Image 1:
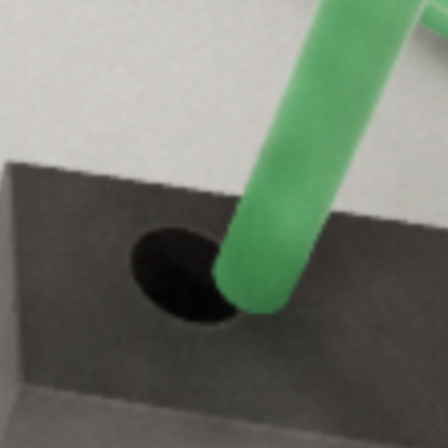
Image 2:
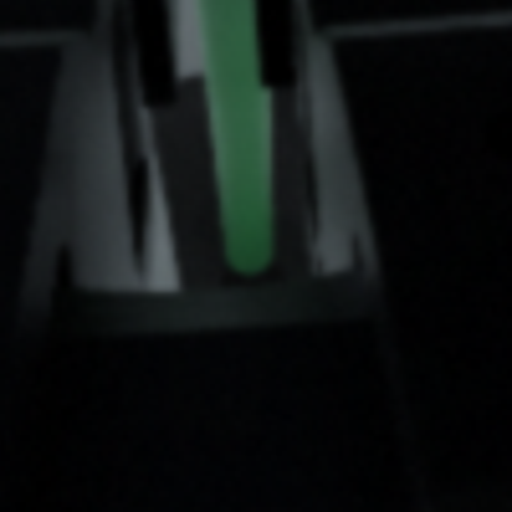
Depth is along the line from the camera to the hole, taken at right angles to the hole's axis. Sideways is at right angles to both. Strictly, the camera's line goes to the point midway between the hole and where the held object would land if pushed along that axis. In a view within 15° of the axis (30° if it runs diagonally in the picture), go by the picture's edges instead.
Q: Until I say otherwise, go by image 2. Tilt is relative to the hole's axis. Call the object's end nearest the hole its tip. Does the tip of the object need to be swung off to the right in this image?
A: Yes.
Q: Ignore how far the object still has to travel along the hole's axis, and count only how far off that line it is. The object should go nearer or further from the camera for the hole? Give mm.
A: Nearer, 5.6 mm.
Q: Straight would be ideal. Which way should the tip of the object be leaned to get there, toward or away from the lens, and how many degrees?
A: Toward the lens, 6.3°
